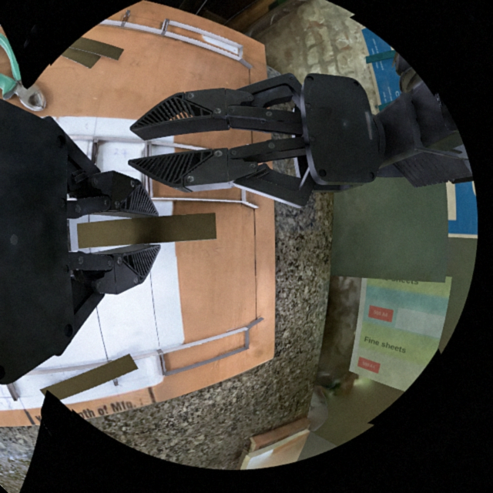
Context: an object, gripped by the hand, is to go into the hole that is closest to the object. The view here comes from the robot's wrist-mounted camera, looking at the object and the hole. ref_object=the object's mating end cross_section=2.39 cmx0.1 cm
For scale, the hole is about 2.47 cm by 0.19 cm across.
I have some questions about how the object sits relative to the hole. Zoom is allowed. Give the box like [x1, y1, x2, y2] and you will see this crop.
[30, 180, 160, 310]
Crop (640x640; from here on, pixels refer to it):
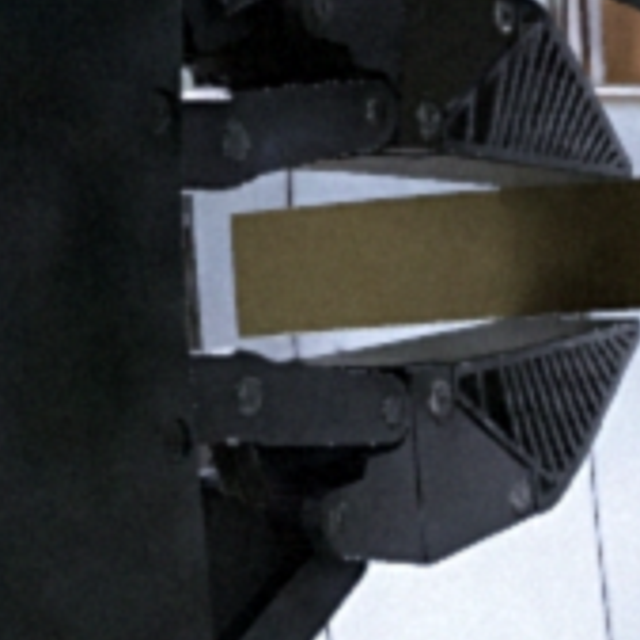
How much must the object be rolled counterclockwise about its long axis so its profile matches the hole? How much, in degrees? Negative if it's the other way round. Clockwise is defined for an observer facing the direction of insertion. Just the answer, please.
0.3
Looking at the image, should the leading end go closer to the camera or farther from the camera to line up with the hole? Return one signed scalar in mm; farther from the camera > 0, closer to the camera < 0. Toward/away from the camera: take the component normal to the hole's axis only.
-6.0
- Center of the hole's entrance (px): (190, 292)
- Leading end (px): (233, 277)
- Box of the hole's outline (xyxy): [184, 225, 198, 359]
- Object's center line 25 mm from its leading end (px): (345, 266)
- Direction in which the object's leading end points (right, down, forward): [-0.98, 0.07, -0.21]
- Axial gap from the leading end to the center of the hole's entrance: 7.0 mm
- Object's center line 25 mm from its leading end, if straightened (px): (346, 266)
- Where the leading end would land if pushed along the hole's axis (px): (204, 279)
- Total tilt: 1.4°
